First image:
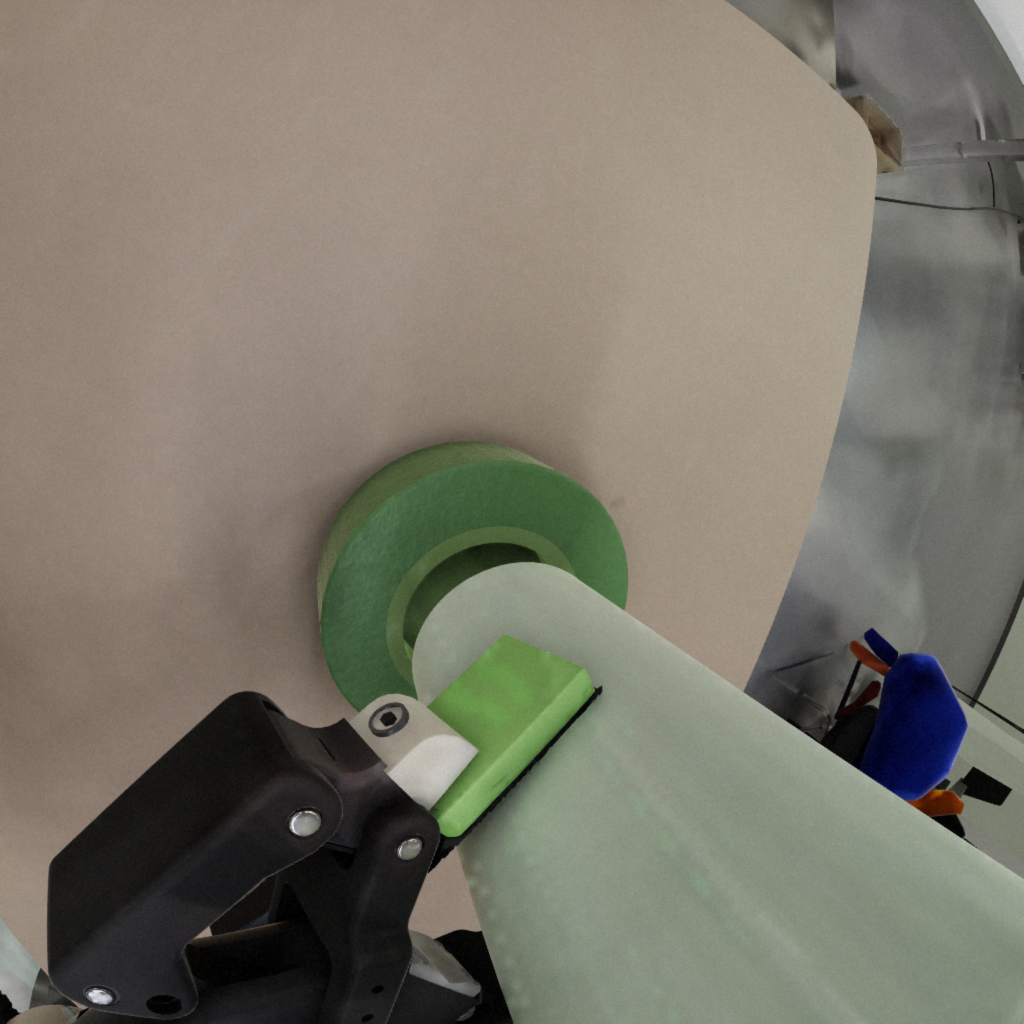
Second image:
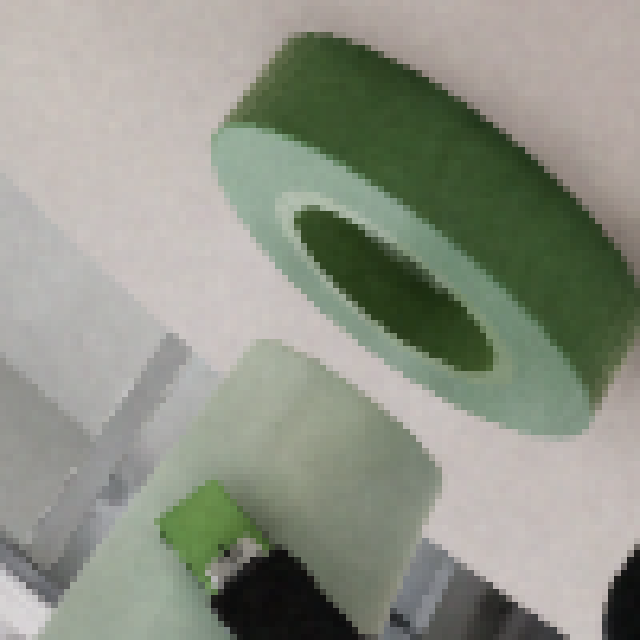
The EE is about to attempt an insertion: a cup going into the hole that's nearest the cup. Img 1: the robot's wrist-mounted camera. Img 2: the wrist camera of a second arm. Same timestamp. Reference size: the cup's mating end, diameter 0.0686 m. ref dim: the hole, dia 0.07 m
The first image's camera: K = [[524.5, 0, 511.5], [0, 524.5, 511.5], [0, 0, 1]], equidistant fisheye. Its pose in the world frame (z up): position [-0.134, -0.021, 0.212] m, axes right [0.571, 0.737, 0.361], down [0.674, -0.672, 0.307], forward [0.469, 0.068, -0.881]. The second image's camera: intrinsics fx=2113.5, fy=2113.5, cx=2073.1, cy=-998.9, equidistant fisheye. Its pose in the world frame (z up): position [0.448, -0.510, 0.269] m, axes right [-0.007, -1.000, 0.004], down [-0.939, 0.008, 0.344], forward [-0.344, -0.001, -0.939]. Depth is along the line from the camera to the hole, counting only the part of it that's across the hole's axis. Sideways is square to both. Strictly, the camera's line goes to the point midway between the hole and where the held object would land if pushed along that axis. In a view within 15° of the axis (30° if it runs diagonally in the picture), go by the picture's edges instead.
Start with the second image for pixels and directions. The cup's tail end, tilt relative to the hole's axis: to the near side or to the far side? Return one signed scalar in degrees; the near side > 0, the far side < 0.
-0.7
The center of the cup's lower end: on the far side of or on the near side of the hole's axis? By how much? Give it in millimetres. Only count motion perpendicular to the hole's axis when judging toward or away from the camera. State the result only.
Far side, 11.1 mm
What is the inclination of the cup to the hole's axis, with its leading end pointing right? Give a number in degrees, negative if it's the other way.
-0.6
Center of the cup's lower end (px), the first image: x=508, y=651
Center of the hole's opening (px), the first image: x=488, y=623
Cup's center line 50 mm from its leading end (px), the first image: x=576, y=748
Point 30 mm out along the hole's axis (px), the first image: x=515, y=663
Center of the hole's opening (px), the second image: x=393, y=292
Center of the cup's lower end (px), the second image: x=348, y=412
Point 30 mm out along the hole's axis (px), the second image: x=345, y=367
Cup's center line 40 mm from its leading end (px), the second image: x=286, y=518
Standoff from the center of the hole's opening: 38.2 mm
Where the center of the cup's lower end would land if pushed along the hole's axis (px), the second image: x=406, y=317
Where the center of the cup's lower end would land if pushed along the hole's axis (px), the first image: x=474, y=599
